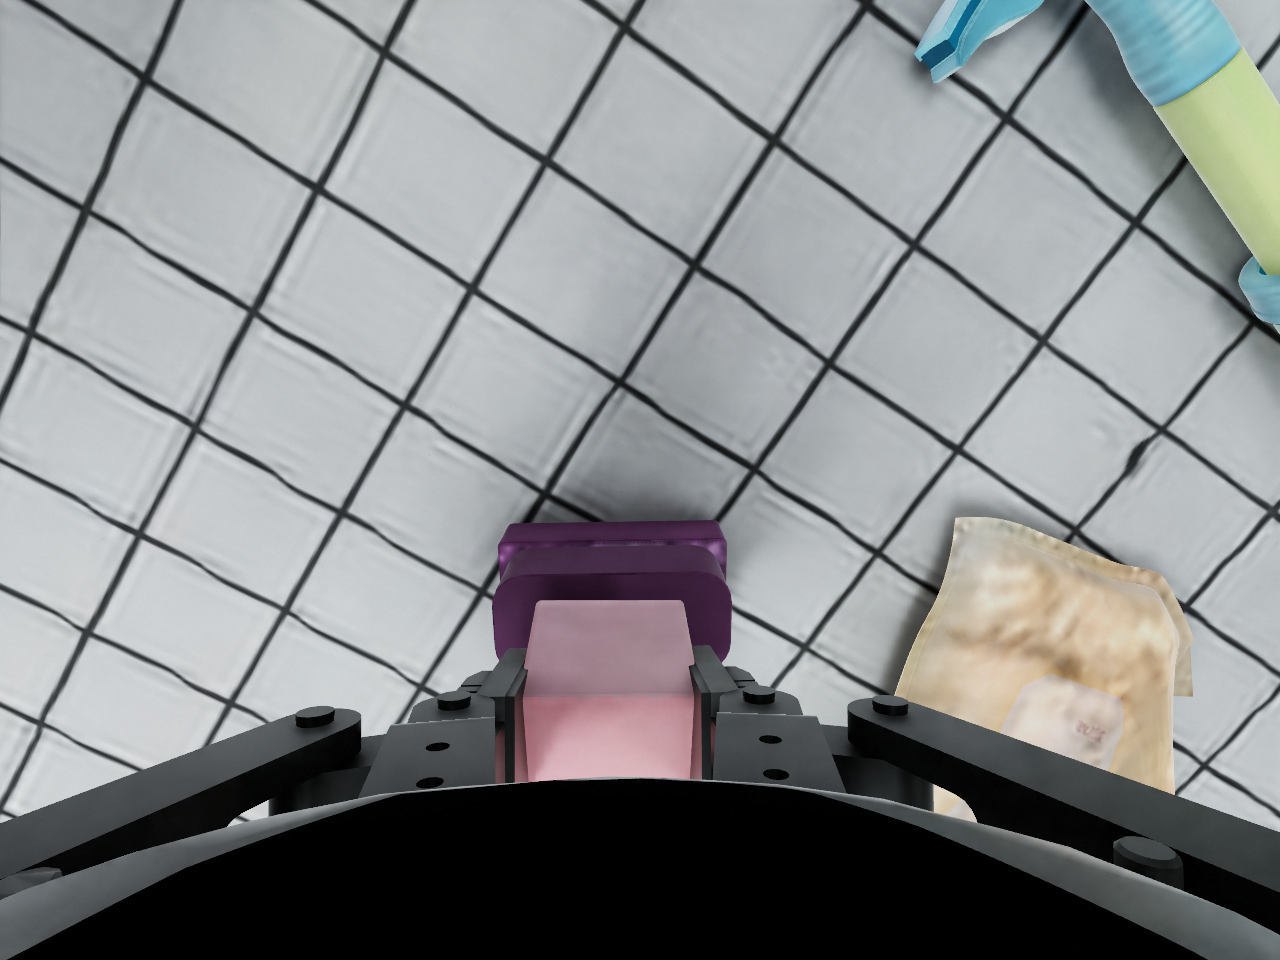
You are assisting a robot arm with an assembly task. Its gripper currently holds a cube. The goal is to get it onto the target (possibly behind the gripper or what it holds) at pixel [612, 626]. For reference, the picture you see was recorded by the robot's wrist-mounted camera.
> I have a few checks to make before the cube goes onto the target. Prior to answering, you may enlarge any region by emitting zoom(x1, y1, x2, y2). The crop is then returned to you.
zoom(350, 410, 810, 870)
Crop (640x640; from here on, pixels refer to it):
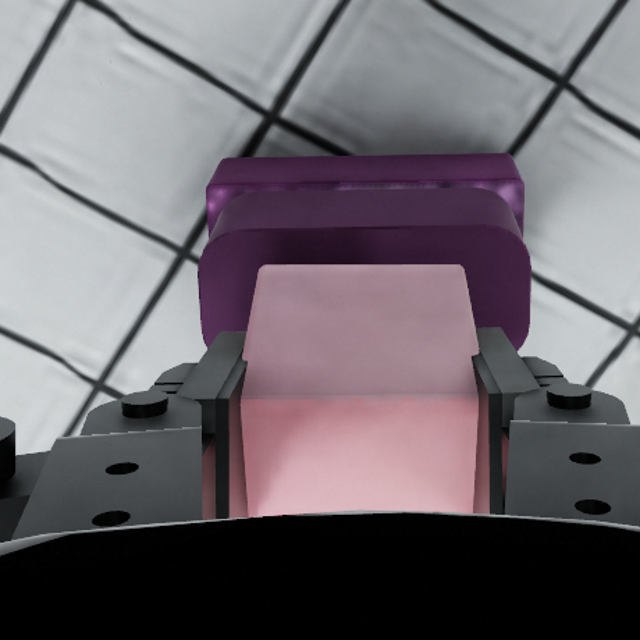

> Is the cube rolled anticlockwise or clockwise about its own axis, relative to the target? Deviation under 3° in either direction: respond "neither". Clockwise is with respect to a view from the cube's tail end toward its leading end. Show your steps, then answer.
Across its leading end, its midline runs from (262, 345) to (460, 344)
Matched to the target, that would run from (262, 347) to (460, 341)
So it's rolled about 1° clockwise
Answer: neither

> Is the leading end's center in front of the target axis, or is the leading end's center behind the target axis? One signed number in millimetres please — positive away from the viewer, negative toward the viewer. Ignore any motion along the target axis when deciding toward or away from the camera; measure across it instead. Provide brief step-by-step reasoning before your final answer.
Leading end at (361, 344), target at (365, 300)
Gap along the axis ≈ 12.9 mm
Pushed straight on, it lands at (362, 308)
Its miss has a component of 8.2 px away from the viewer
Scale that way ≈ 5.1 px/mm
Offset = 8.2 / 5.1 = 1.6 mm
Answer: +1.6

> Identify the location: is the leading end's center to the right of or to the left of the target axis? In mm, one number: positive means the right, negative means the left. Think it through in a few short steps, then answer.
Leading end at (361, 344), target at (365, 300)
Gap along the axis ≈ 12.9 mm
Pushed straight on, it lands at (362, 308)
Its miss has a component of 2.5 px to the left
Scale that way ≈ 5.57 px/mm
Offset = 2.5 / 5.57 = 0.4 mm
Answer: -0.4

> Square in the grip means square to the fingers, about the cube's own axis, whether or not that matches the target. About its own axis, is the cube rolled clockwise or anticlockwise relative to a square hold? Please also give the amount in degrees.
Clockwise, 1°

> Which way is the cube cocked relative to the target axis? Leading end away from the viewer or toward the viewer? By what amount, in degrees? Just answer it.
Toward, 8°

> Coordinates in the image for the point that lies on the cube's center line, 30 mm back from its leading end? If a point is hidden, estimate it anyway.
(361, 481)

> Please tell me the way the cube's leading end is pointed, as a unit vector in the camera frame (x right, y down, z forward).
[-0.04, -0.37, 0.93]

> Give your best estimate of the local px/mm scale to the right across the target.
5.6

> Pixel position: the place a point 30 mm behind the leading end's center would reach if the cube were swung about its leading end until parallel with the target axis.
(357, 456)

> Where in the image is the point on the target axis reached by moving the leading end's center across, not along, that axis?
(364, 335)

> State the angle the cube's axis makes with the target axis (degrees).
8°
